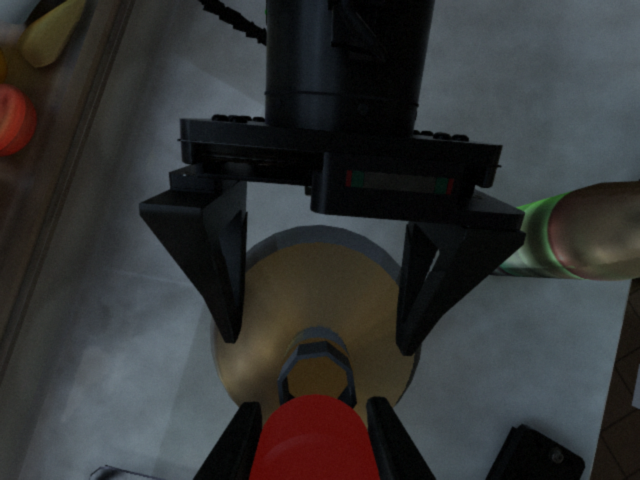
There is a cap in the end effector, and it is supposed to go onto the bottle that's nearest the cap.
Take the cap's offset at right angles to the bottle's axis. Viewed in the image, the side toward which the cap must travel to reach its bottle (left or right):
Right
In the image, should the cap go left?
No
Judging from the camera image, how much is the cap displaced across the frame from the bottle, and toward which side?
0.9 mm toward the left
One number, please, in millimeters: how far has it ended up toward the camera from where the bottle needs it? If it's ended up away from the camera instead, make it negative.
-11.0 mm
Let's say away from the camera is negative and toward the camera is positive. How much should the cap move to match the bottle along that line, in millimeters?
+11.0 mm
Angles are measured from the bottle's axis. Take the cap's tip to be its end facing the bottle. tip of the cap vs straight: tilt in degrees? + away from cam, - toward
-5°
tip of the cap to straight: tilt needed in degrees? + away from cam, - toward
+5°
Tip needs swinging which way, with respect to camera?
Away from the camera.
